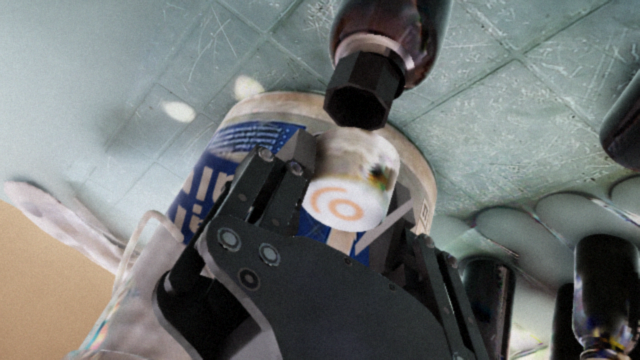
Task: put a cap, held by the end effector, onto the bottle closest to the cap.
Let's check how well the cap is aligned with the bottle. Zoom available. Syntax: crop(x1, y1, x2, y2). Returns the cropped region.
crop(290, 60, 470, 240)
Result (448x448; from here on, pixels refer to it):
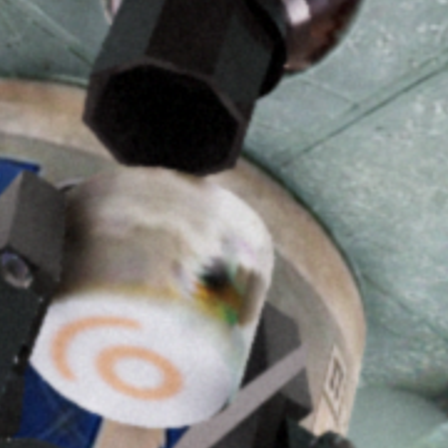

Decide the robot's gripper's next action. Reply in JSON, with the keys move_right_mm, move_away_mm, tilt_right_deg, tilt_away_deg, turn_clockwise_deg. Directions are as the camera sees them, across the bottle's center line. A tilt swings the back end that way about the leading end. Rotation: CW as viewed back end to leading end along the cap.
{"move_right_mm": -5.9, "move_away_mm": 1.8, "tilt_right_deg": -2, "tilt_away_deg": 0, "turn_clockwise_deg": 0}
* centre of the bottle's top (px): [163, 122]
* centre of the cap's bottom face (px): [163, 244]
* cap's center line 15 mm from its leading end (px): [137, 329]
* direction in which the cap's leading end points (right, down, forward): [0.26, -0.78, 0.57]
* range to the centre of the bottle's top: 20.8 cm
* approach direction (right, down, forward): [0.29, -0.77, 0.56]
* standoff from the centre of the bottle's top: 23 mm
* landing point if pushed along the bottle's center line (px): [203, 127]
